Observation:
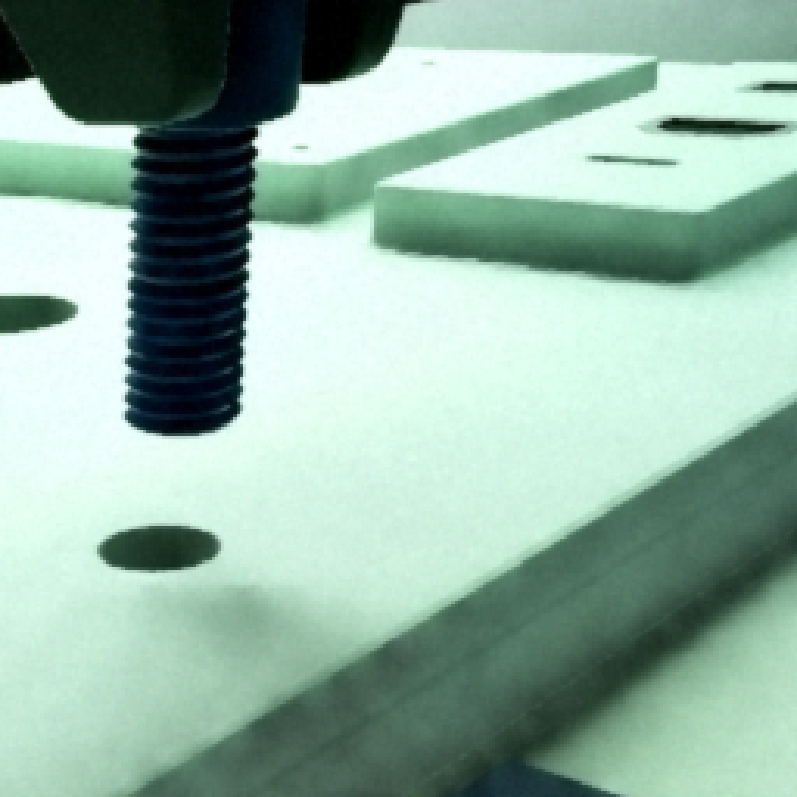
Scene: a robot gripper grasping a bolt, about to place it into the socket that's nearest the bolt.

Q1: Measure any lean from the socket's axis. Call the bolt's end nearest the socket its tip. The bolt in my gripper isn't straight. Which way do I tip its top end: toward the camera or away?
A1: Away from the camera.
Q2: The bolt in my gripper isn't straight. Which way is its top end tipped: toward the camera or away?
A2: Toward the camera.
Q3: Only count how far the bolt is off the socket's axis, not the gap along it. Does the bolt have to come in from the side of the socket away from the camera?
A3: No
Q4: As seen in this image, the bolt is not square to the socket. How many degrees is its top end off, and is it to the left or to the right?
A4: 4 degrees, to the right
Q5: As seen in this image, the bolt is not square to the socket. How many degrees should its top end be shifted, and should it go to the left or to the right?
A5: 4 degrees, to the left
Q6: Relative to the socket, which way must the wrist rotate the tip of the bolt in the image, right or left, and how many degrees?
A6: Right, 4 degrees
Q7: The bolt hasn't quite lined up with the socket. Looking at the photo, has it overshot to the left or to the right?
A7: It has overshot to the right.
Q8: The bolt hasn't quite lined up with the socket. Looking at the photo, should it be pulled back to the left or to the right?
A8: It should be pulled back to the left.
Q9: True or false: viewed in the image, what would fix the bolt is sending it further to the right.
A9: False
